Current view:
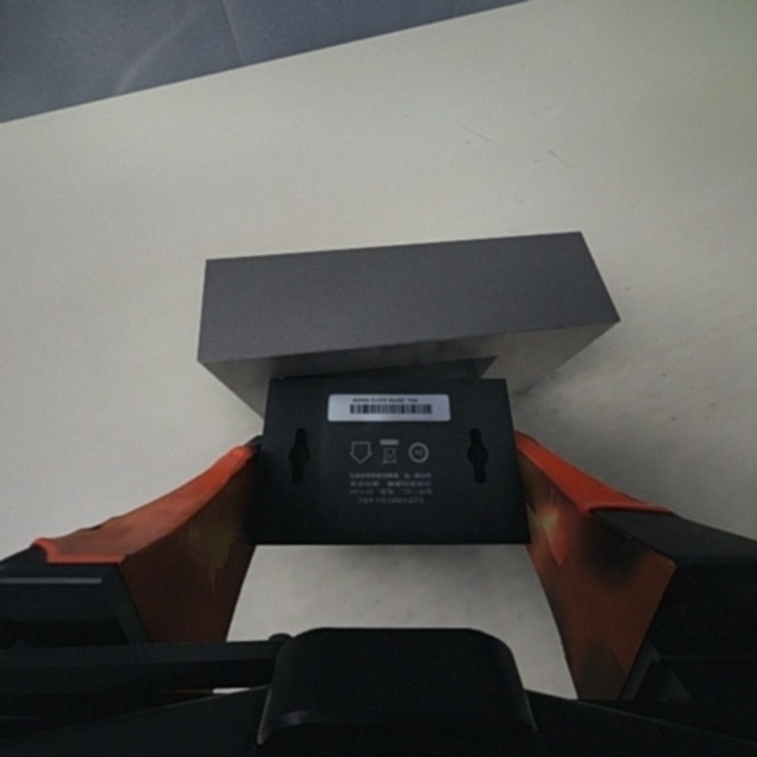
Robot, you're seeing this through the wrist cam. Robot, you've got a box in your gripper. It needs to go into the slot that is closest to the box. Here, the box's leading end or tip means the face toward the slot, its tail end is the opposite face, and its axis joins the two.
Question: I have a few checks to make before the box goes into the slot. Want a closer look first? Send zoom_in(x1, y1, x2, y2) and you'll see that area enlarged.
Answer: zoom_in(120, 240, 510, 630)
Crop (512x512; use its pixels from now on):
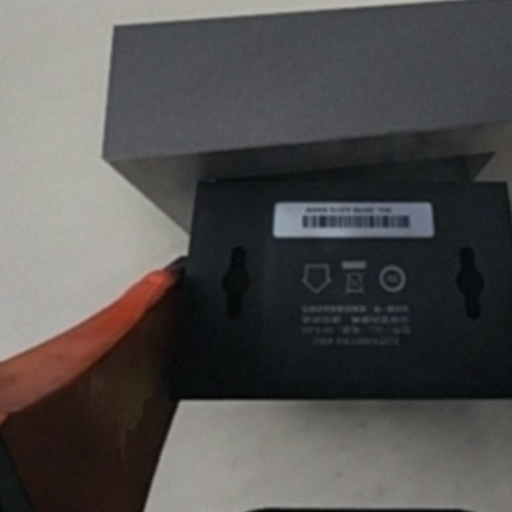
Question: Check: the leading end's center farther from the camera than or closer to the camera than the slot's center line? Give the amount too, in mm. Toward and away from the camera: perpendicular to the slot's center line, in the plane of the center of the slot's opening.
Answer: closer, 1.6 mm
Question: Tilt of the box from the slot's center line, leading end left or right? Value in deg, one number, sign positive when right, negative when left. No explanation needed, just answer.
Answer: 7
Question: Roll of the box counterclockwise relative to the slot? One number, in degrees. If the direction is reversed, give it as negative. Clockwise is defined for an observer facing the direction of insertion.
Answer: 1
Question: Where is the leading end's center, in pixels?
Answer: (350, 196)
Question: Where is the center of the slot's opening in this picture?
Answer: (347, 182)
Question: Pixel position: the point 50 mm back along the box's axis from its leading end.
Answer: (353, 387)
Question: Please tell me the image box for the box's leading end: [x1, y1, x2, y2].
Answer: [196, 181, 506, 209]
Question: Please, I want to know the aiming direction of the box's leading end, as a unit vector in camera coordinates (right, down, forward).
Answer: [0.00, -0.93, 0.38]
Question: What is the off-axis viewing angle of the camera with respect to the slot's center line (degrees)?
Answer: 69 degrees
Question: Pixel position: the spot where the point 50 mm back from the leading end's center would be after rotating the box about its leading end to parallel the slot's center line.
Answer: (376, 385)
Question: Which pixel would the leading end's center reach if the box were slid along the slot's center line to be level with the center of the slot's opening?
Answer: (348, 180)
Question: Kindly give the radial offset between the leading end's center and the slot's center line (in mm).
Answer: 1.7 mm
